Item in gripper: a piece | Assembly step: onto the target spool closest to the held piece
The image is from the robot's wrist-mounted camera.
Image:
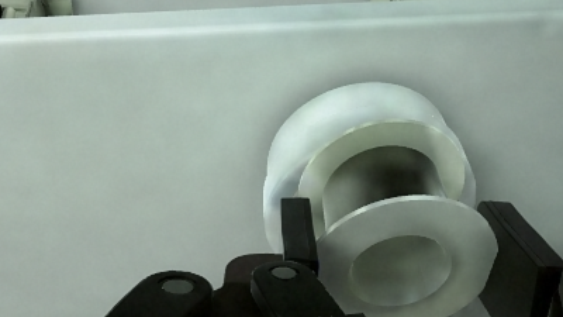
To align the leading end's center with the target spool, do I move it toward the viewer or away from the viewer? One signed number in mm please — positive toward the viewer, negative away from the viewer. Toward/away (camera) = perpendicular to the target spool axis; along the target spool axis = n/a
-11.5
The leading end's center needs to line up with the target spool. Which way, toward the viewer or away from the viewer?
Away
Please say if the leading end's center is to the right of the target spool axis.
Yes
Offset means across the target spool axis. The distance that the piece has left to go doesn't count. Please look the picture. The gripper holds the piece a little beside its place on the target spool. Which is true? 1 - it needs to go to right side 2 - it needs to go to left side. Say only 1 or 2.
2
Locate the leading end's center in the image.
(379,188)
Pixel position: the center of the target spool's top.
(368,218)
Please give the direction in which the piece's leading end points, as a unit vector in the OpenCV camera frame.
[0.02, -0.67, 0.74]
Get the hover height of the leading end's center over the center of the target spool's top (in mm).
2.1 mm
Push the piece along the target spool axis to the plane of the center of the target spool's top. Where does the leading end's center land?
(378,183)
